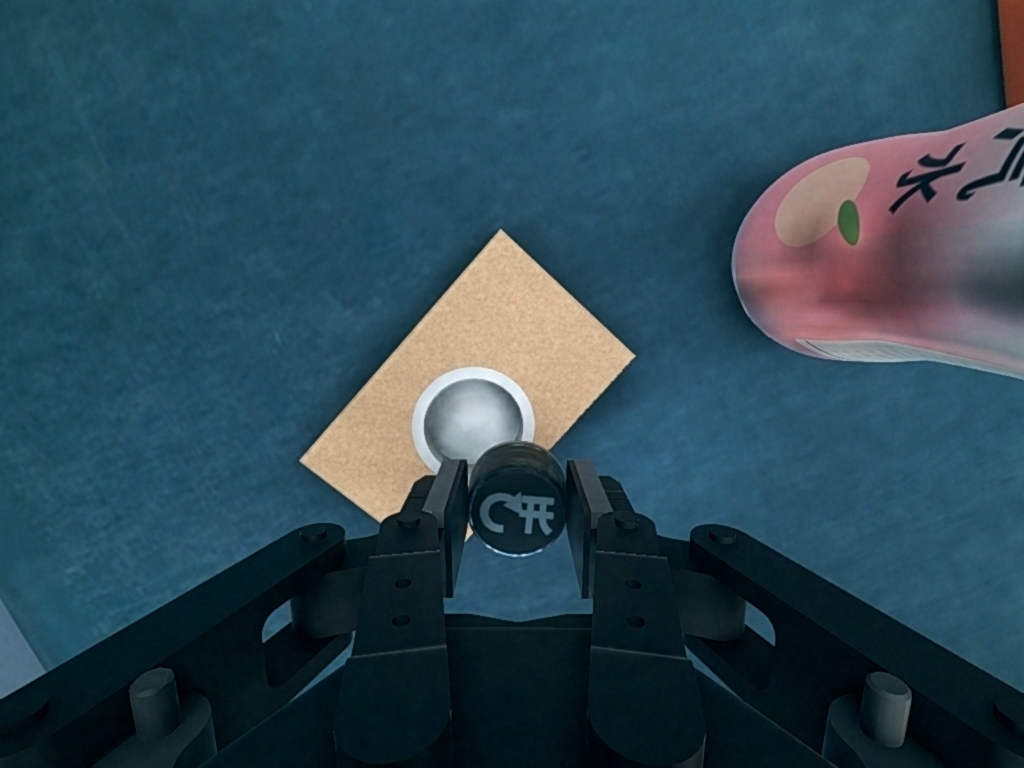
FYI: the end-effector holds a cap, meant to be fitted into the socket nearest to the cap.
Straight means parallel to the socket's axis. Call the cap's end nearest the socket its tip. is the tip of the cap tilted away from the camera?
no
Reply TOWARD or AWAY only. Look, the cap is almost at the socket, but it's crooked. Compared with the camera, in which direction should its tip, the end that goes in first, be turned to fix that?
AWAY
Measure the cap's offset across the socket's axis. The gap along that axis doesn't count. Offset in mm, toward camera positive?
-15 mm
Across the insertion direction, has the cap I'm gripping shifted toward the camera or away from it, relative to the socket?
It has shifted away from the camera.
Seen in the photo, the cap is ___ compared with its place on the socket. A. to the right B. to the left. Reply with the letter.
A
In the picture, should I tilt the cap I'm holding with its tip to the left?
Yes
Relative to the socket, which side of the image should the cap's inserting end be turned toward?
Left
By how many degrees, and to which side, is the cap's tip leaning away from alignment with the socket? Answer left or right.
6 degrees, right
